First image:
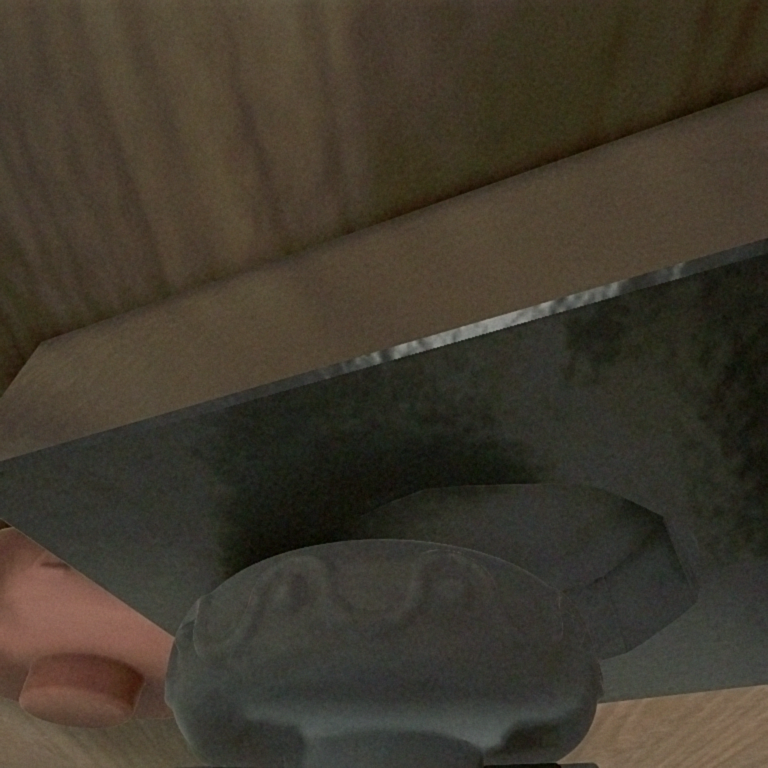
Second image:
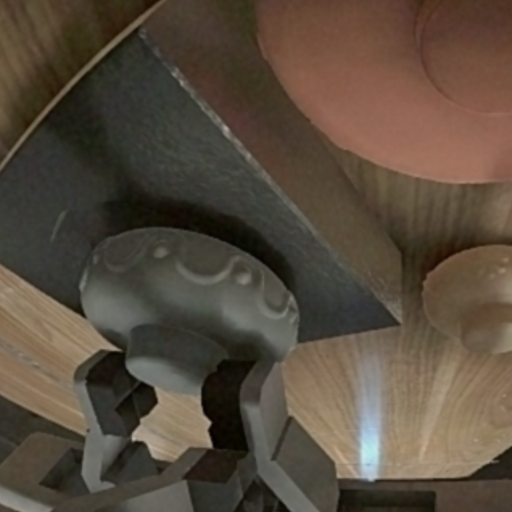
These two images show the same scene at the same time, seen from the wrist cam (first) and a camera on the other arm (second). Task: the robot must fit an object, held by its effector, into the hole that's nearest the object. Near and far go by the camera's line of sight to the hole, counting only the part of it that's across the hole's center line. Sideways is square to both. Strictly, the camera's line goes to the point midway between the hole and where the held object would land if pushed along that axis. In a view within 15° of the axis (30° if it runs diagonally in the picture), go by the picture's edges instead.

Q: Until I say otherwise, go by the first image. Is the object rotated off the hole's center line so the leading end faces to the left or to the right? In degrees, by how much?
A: 0°

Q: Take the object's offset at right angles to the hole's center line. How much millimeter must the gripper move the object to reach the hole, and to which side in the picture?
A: 16.9 mm to the right

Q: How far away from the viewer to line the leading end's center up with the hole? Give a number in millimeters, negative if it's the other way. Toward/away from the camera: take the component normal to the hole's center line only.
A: 1.9

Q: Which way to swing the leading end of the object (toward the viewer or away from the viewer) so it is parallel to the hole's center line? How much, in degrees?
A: 0°
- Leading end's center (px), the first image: (384, 626)
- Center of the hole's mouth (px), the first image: (488, 605)
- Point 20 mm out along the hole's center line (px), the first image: (507, 745)
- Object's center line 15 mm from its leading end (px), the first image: (384, 733)
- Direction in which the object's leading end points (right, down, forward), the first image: [0.00, -0.68, 0.73]
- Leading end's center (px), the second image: (194, 287)
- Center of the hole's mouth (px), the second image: (148, 277)
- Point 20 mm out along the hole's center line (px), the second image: (129, 340)
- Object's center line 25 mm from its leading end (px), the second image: (173, 373)
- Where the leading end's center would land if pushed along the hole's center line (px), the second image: (197, 276)
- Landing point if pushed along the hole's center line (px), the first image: (384, 603)

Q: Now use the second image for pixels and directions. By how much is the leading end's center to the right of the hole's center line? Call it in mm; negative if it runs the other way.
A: 13.8

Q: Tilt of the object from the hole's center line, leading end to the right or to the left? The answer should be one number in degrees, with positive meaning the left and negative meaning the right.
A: -1

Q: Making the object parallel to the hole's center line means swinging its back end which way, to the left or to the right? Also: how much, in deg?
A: Right, 1°
